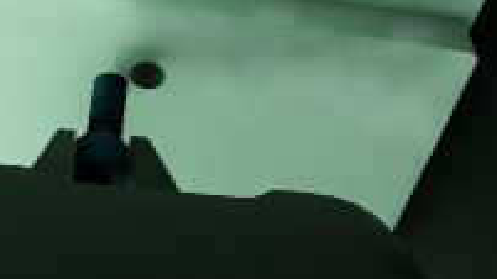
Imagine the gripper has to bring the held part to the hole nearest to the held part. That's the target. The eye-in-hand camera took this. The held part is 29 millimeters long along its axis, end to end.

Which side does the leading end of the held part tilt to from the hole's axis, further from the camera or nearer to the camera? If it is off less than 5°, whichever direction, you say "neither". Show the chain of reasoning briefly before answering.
Leading end at (111, 82)
20 mm back along its center line: (101, 148)
If it were straight, that would be at (100, 145)
The difference has a component of 3.1 px further from the camera
At about 3.02 px/mm, that's 3.1 / 3.02 = 1.0 mm
Its tail end leans asin(1.0 / 20) = 3° that way, so its leading end points nearer to the camera
=> neither
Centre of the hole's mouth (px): (147, 76)
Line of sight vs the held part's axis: 48°
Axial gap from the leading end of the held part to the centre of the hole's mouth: 4.0 mm
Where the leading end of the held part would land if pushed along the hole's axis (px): (112, 70)
